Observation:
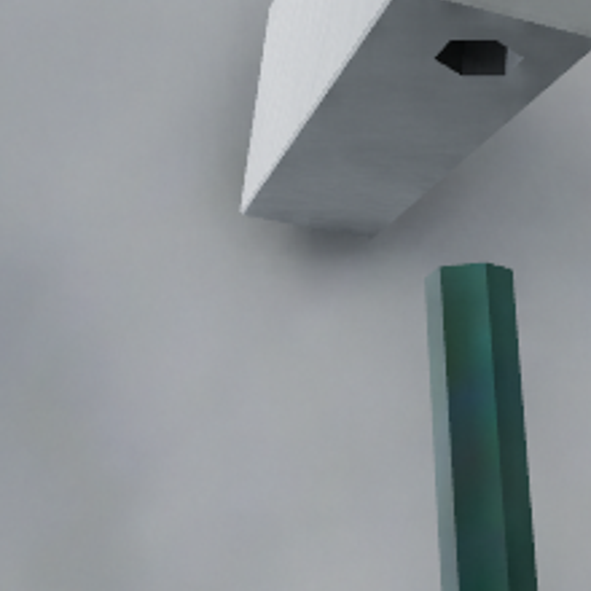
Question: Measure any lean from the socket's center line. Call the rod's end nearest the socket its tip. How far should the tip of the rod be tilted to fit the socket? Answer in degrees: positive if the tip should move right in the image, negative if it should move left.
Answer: +7.5°
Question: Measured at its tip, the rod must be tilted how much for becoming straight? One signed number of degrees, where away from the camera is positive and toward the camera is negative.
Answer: +2.0°
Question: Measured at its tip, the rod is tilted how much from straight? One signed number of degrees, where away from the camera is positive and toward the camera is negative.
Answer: -2.0°
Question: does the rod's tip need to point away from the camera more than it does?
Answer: yes
